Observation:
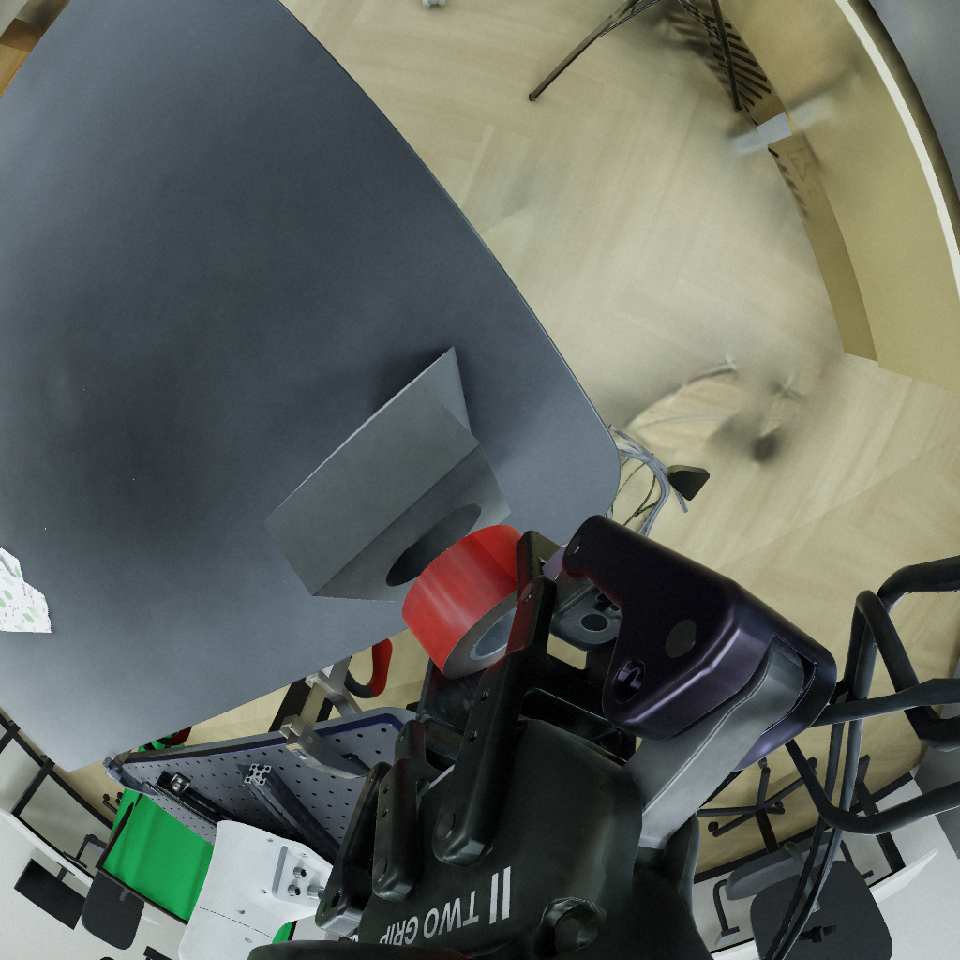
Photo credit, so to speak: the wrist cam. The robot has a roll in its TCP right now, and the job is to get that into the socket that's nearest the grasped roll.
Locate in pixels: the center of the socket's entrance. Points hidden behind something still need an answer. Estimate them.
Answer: (435, 546)
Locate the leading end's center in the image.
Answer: (463, 579)
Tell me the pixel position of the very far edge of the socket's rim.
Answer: (444, 557)
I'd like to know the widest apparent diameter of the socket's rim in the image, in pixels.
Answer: 123
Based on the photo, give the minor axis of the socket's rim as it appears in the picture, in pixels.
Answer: 32
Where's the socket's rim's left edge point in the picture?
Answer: (388, 585)
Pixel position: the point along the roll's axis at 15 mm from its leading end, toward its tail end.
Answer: (489, 609)
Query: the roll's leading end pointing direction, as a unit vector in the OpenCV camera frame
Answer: [-0.60, -0.59, 0.53]
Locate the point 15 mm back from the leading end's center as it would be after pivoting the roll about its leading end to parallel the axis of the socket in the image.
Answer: (491, 611)
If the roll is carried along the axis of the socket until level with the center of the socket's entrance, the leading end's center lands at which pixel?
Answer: (420, 529)
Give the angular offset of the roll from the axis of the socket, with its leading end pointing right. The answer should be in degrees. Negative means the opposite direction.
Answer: 1
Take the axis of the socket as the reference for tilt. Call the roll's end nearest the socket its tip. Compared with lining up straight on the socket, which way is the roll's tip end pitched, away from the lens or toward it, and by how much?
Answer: Away from the lens, 15°
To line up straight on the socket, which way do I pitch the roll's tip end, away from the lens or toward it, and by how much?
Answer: Toward the lens, 15°
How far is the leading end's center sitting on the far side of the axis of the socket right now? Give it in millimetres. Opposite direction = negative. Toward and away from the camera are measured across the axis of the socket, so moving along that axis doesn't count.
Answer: -32.7
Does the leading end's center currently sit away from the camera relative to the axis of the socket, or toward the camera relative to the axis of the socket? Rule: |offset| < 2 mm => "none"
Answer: Toward
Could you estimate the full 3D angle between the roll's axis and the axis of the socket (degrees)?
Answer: 15
